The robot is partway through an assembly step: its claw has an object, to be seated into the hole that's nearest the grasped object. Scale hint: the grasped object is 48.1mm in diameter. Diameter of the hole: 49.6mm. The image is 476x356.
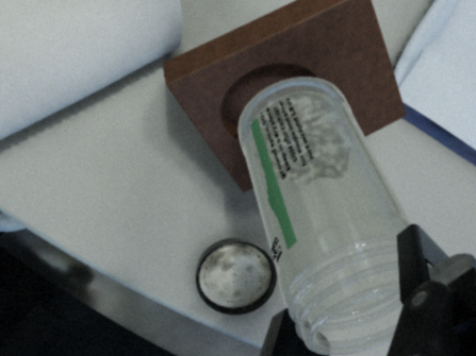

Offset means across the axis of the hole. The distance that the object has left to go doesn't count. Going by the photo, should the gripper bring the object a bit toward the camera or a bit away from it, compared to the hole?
A bit away from the camera, 7.8 mm.
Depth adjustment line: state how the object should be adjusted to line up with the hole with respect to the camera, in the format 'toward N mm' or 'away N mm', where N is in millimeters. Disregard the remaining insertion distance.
away 7.8 mm
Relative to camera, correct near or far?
Far
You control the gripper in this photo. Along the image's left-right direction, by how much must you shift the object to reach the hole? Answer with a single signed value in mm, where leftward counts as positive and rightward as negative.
+5.9 mm
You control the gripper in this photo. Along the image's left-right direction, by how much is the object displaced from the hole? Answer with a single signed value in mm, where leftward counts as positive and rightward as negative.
-5.9 mm
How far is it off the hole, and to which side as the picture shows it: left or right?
5.9 mm to the right
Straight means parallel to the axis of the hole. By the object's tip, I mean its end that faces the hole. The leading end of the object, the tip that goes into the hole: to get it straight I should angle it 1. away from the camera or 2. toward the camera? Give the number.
2
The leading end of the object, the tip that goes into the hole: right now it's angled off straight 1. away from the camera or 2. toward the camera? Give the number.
1
